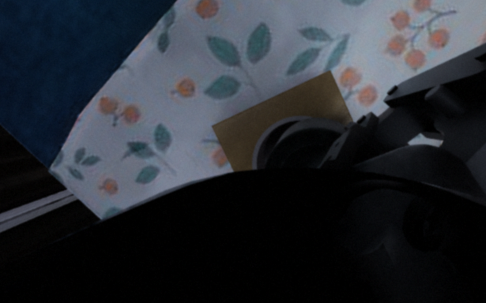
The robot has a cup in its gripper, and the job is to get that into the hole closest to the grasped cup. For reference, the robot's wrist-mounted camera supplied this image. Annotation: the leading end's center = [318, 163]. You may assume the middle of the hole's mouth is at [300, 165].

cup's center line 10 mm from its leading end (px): [317, 166]
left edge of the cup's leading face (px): [273, 163]
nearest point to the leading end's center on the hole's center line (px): [300, 167]
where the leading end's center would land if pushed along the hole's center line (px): [317, 161]
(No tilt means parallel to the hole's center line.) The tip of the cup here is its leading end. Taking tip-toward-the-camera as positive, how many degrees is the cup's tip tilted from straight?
-5 degrees
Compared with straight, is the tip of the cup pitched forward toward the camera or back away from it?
The tip is pitched back away from the camera.
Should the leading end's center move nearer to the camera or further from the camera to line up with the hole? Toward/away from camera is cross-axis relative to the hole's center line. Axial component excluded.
further
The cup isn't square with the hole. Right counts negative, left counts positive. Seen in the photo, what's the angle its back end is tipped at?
5°
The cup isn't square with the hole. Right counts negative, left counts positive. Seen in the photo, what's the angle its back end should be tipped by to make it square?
-5°
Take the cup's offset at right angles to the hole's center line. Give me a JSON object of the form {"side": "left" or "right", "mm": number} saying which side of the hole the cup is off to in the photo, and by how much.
{"side": "right", "mm": 14.9}
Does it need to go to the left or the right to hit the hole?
left
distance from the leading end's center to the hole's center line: 15.1 mm
